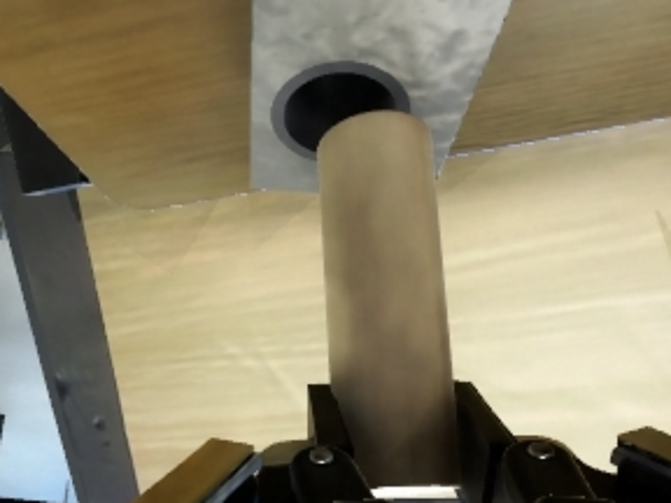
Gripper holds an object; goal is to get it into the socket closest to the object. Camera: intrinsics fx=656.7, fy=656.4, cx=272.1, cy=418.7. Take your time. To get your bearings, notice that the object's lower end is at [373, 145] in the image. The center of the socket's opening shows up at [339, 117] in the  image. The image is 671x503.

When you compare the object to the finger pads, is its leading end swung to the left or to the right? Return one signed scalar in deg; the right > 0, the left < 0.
-1
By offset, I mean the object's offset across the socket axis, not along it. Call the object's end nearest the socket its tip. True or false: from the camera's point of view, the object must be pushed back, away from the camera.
True
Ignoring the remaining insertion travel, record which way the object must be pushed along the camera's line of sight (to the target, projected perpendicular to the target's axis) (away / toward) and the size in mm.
Away, 3.8 mm
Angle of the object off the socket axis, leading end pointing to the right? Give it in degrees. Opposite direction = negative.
-4
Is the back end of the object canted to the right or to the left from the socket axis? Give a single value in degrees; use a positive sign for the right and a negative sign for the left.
4
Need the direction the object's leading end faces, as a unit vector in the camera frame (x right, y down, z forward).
[-0.04, -0.98, 0.18]
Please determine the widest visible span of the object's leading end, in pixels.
115
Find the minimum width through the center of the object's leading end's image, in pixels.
65
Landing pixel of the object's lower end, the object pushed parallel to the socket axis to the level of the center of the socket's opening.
[373, 105]
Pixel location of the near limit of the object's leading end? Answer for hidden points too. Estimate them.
[375, 109]
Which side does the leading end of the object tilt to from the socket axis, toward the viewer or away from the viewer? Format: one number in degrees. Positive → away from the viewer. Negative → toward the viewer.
-7
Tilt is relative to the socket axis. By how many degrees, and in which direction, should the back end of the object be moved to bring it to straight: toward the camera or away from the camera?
7°, toward the camera
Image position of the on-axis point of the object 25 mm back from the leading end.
[380, 234]
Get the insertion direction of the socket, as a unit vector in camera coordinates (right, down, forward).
[0.04, -0.96, 0.29]
